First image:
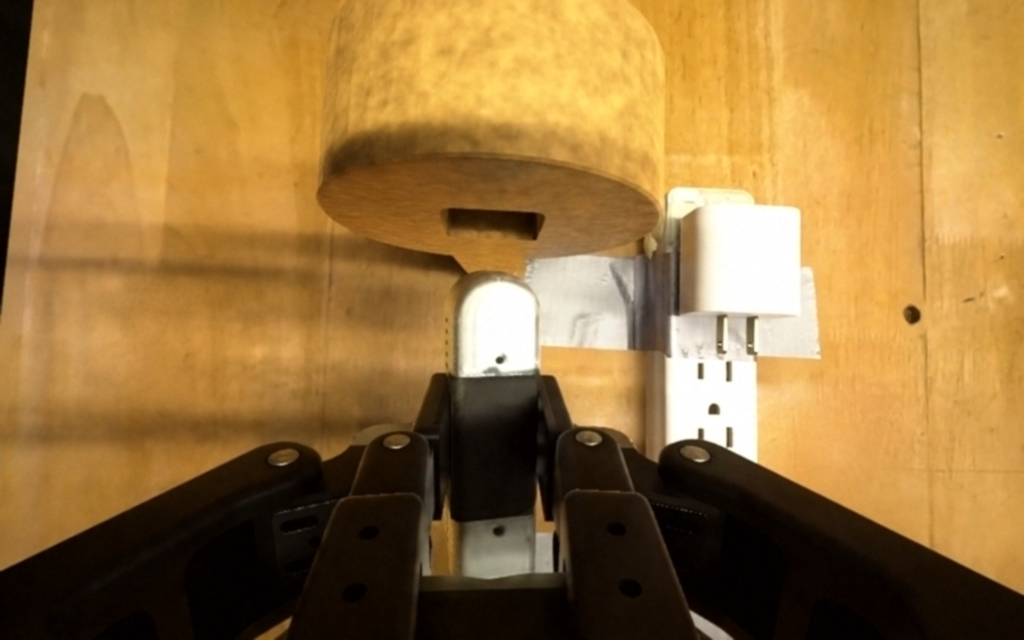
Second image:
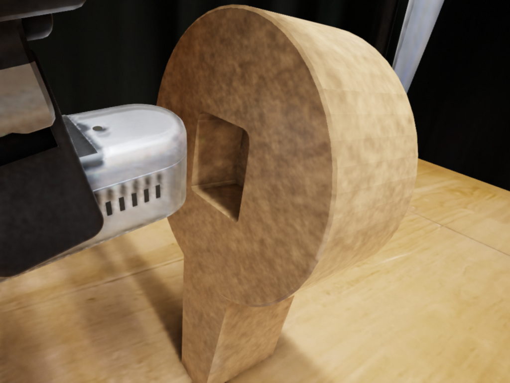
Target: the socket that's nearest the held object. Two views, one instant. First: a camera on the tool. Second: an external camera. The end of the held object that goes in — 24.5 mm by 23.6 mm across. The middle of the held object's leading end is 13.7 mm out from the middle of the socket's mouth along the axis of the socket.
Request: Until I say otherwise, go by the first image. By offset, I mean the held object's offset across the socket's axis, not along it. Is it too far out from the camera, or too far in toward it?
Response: Too far in toward the camera, 5.3 mm.

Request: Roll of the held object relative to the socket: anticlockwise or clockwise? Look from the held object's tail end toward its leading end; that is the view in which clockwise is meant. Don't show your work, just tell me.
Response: Clockwise

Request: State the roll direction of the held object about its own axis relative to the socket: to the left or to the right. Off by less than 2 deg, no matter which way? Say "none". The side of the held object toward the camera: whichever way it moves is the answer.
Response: Right

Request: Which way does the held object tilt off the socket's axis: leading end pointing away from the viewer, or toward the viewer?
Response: Toward

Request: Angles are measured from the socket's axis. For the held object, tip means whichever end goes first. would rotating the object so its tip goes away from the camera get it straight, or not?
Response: yes

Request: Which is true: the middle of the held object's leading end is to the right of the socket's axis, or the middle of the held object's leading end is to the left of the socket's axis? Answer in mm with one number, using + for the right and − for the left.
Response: 0.1

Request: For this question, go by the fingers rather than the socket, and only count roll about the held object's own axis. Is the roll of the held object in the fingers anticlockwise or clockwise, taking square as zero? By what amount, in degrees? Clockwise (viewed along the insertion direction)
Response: Clockwise, 10 deg

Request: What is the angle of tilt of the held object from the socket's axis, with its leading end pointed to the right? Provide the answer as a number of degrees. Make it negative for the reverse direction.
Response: -2

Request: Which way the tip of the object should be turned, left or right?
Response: It should be turned to the right.
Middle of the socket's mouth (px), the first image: (492, 226)
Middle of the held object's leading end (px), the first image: (491, 270)
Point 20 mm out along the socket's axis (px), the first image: (489, 296)
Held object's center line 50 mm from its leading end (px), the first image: (489, 449)
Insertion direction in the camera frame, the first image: [0.03, -1.00, 0.07]
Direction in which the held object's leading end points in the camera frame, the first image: [0.01, -0.99, -0.11]
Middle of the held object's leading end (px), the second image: (180, 151)
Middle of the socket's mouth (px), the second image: (217, 164)
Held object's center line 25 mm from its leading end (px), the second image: (92, 176)
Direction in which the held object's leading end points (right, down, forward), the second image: [0.75, -0.31, 0.58]
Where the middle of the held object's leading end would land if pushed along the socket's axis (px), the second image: (219, 148)
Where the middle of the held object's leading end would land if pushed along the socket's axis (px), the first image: (493, 220)
